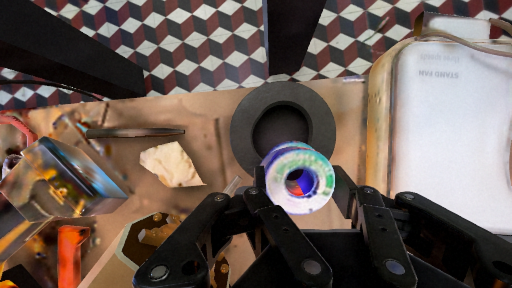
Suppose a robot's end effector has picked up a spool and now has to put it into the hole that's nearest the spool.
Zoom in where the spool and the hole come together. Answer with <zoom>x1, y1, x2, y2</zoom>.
<zoom>150, 0, 400, 250</zoom>
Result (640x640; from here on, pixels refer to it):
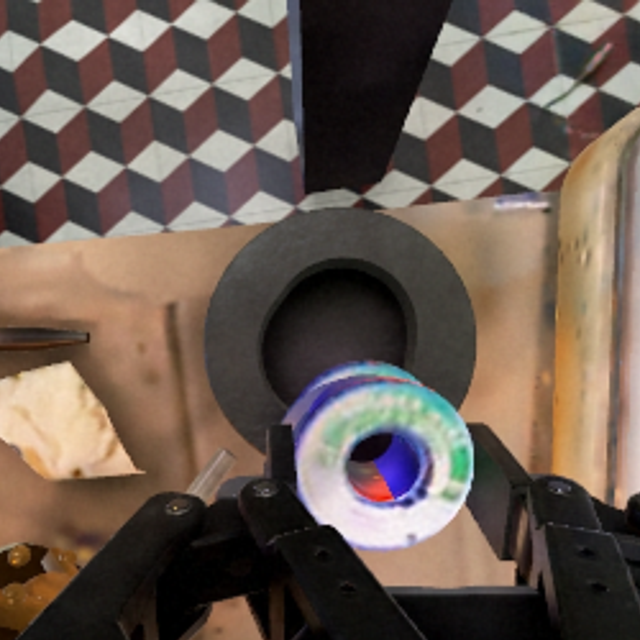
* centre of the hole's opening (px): x=338, y=342
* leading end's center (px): x=357, y=446
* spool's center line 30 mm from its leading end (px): x=375, y=480
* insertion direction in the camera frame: [0.07, 0.00, 1.00]
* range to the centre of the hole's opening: 19.6 cm

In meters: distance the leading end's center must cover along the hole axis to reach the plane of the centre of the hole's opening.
Can't tell exactly from nearly end-on: probably 0.0000 to 0.0200 m. A look from the side would help.
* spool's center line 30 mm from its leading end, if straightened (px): x=366, y=460
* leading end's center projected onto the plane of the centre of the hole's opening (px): x=355, y=442
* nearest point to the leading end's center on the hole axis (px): x=339, y=341

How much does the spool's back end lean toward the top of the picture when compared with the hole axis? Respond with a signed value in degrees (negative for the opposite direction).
-11

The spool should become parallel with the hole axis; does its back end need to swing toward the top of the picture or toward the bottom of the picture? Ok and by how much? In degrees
up, 11°

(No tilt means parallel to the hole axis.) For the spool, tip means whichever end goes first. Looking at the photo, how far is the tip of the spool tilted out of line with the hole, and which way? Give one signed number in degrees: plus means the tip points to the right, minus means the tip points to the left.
-5°

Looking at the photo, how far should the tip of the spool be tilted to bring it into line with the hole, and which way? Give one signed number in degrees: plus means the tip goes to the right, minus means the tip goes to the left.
5°

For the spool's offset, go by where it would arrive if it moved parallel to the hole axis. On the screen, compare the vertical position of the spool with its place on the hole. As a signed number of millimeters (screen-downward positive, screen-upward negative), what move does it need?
-35.0 mm

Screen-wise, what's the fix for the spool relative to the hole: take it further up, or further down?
Take it further up on the screen.
